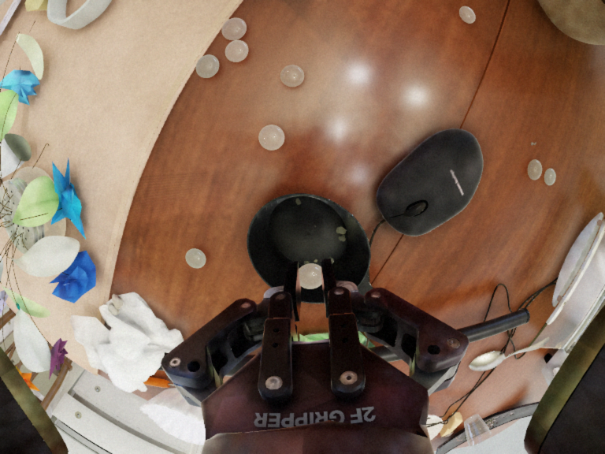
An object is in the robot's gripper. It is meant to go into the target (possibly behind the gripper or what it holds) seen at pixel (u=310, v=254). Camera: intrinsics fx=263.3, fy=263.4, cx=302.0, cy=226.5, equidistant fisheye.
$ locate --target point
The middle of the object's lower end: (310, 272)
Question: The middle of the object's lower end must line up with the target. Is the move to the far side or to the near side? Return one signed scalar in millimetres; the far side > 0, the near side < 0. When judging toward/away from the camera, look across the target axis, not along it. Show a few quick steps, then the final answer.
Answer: Leading end at (310, 272), target at (310, 254)
Gap along the axis ≈ 8.2 mm
Pushed straight in, it lands at (310, 266)
Its miss has a component of 12.4 px to the far side
Scale that way ≈ 1.24 px/mm
Offset = 12.4 / 1.24 = 10.0 mm
Answer: -10.0
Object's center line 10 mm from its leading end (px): (311, 281)
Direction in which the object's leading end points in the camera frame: [-0.01, -0.45, 0.89]
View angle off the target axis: 27 degrees
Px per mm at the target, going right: 1.4
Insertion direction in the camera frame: [0.00, -0.36, 0.93]
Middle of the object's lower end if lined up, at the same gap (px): (310, 260)
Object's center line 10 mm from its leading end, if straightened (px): (310, 280)
